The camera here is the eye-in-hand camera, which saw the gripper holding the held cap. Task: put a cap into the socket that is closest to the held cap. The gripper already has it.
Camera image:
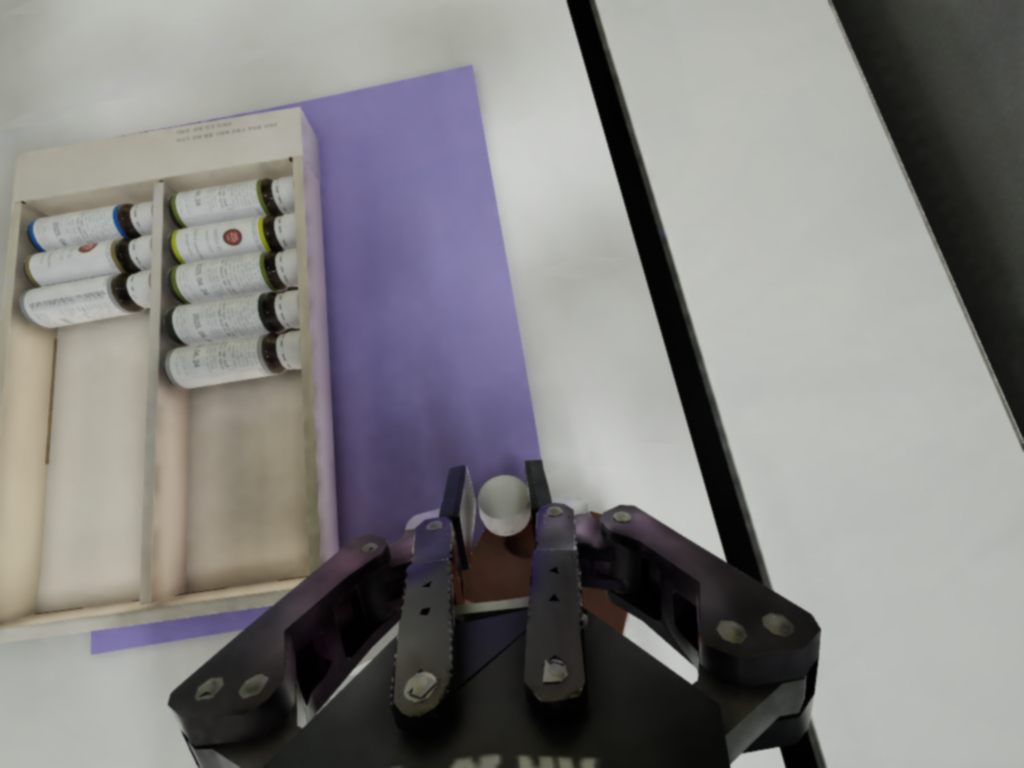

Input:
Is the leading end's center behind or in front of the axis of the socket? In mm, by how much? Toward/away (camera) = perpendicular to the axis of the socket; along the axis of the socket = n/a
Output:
behind, 4.4 mm
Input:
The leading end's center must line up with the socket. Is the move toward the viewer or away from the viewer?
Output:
toward
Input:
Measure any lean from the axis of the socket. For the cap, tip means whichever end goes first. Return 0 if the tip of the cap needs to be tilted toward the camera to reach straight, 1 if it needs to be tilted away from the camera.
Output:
0
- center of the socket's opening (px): [528, 534]
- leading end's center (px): [506, 513]
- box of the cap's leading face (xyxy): [482, 493, 530, 536]
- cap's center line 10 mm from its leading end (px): [504, 501]
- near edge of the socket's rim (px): [531, 557]
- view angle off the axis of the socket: 36 deg
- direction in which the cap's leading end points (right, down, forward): [0.08, 0.73, 0.68]
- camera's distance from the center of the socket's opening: 20.9 cm
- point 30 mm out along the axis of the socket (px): [523, 486]
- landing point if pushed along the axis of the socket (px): [508, 528]
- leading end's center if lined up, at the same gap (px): [526, 519]
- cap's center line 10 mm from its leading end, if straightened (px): [504, 498]
